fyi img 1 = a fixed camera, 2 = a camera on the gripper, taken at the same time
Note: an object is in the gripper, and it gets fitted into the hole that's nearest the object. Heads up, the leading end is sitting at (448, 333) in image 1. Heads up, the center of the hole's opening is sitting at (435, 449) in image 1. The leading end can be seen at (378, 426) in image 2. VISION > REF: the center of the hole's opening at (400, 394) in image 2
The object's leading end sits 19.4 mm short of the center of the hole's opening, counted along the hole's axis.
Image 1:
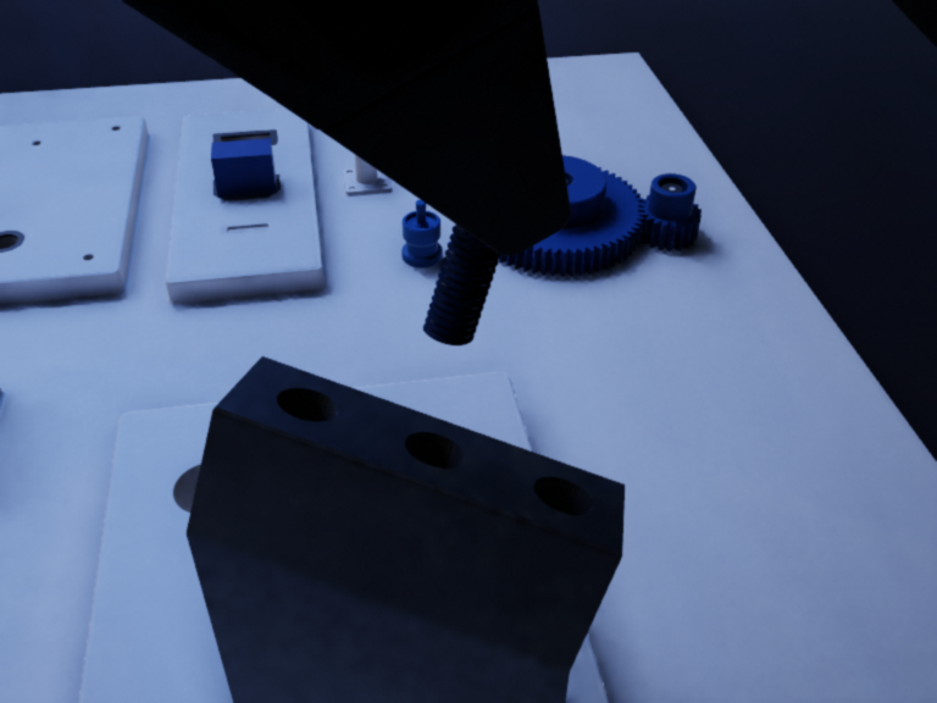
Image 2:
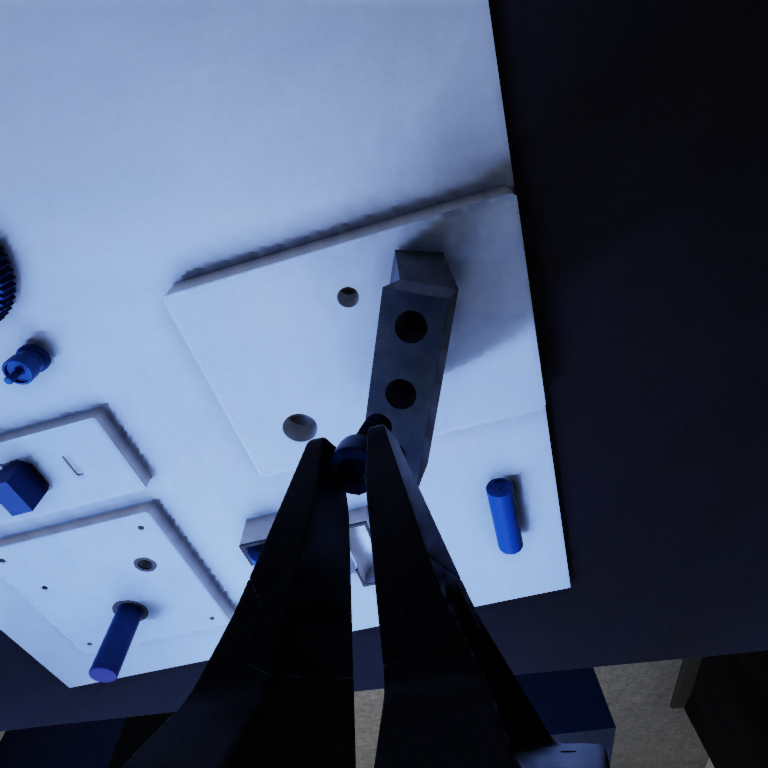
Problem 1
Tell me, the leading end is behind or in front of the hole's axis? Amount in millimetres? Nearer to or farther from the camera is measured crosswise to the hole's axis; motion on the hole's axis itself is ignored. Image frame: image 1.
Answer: 2 mm behind
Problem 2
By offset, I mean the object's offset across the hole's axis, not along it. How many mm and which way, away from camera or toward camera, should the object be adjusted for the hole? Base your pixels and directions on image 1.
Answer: 2 mm toward the camera.
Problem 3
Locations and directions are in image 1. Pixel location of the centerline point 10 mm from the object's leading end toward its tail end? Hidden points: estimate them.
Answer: (465, 276)
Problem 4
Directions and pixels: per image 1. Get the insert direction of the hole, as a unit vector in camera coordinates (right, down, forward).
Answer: [-0.29, 0.86, 0.41]
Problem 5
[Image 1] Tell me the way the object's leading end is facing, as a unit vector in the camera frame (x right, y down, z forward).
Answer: [-0.28, 0.85, 0.45]
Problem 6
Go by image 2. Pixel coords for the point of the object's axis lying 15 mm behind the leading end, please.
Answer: (365, 447)
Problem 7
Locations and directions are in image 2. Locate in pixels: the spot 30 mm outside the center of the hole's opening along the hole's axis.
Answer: (376, 428)
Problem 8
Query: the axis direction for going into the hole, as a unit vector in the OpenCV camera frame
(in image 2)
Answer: [0.24, -0.28, 0.93]
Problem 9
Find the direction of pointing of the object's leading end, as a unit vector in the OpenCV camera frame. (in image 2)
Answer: [0.20, -0.30, 0.93]
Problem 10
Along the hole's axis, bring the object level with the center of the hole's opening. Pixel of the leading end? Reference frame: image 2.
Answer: (393, 404)
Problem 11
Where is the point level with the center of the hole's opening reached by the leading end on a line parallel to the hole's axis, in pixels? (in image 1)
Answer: (414, 436)
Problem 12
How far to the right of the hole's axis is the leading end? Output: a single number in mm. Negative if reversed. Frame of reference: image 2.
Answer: -2
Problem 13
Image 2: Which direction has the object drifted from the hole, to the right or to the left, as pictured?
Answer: It has drifted to the left.
